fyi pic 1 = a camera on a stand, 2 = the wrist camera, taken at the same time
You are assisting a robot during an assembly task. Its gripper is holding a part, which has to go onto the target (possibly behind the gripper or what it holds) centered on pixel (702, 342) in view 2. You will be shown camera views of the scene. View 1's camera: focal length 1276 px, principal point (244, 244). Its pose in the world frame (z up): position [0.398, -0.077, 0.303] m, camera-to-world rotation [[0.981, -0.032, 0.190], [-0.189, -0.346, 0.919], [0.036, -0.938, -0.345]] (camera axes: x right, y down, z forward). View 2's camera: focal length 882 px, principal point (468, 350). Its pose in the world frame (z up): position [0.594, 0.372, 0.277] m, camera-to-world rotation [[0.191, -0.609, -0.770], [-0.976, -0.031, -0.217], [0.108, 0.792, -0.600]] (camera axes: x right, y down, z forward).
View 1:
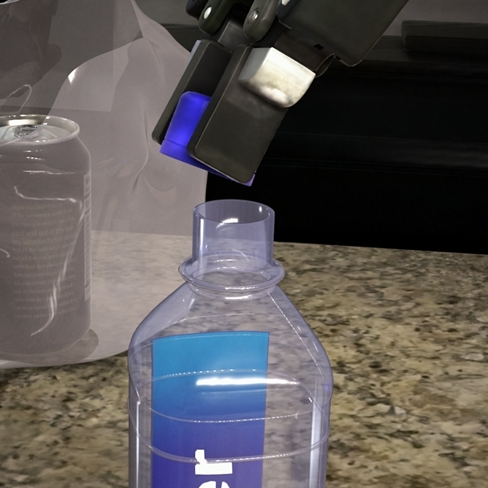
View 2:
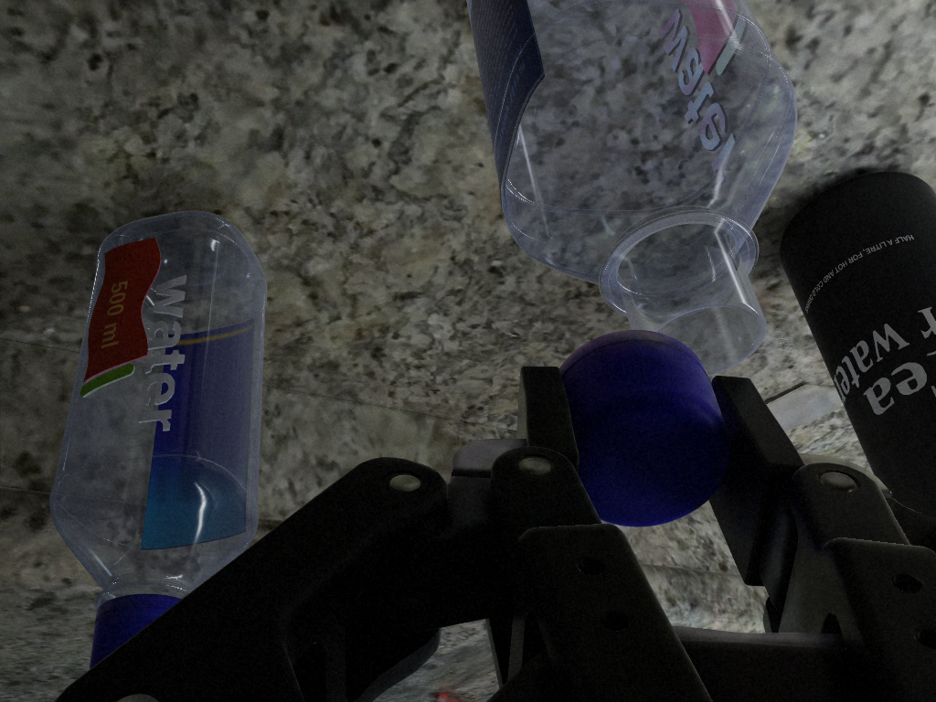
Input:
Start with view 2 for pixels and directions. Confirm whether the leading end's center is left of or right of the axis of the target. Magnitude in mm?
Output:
left, 16 mm

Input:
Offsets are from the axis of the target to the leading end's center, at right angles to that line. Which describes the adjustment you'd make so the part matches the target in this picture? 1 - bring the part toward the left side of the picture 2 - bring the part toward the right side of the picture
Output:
2

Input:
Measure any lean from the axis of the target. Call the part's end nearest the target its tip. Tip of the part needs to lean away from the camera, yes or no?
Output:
No

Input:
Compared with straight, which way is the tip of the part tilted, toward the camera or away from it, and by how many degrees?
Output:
Away from the camera, 25°
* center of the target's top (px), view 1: (233, 211)
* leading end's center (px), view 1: (204, 169)
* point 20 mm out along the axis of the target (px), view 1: (236, 149)
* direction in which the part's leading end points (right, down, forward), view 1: [-0.35, 0.94, 0.06]
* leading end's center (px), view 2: (629, 399)
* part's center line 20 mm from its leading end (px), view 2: (643, 462)
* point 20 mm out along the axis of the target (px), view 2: (731, 428)
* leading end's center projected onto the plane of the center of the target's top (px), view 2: (619, 361)
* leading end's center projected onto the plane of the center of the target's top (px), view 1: (204, 196)

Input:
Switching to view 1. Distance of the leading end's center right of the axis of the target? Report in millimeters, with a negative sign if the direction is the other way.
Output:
-9

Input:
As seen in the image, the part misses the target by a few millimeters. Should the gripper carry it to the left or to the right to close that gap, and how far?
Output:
To the right, 9 mm

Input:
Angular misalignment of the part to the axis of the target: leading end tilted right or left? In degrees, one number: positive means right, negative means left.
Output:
-19

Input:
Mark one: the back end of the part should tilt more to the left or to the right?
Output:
left
